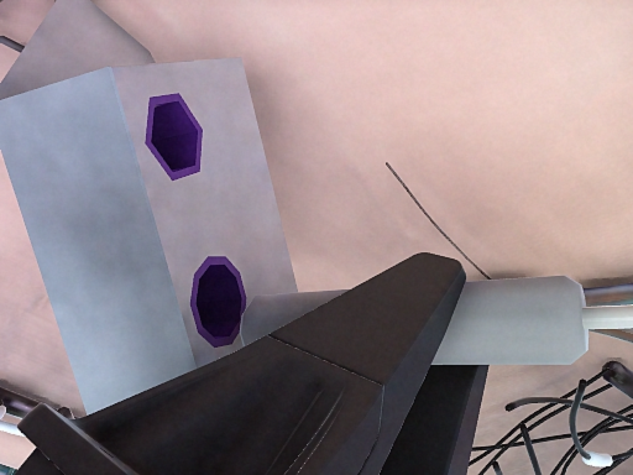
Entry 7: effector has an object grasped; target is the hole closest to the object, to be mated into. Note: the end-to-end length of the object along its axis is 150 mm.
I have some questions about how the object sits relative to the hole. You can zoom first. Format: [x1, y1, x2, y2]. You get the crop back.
[140, 105, 510, 475]
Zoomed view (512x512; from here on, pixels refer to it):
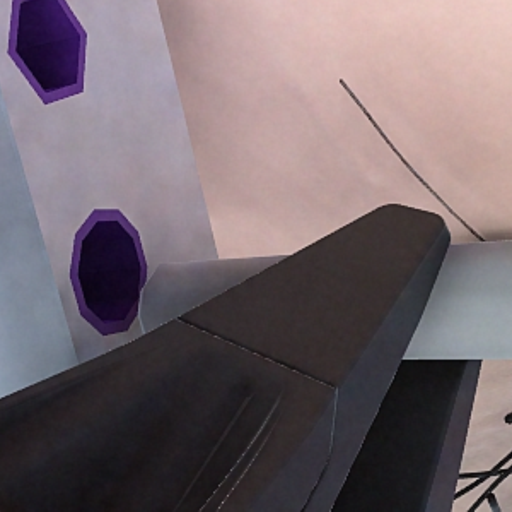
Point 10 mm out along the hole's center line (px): x=159, y=267
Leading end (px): x=159, y=310

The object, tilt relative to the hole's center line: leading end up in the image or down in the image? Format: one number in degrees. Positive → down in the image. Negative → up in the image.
-1

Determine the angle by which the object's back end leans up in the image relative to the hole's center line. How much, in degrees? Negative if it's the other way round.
-1
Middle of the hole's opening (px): x=110, y=271
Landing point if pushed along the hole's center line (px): x=131, y=311
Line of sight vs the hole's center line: 54°

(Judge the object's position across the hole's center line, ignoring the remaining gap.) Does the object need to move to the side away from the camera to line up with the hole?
No

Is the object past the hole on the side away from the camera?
Yes
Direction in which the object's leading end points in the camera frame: [-0.87, 0.10, 0.48]
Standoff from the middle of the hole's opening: 6 mm

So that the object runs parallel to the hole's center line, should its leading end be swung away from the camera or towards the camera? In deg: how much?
Towards, 1°

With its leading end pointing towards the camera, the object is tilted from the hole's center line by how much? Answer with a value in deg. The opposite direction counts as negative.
-1
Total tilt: 1°
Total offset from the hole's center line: 9 mm
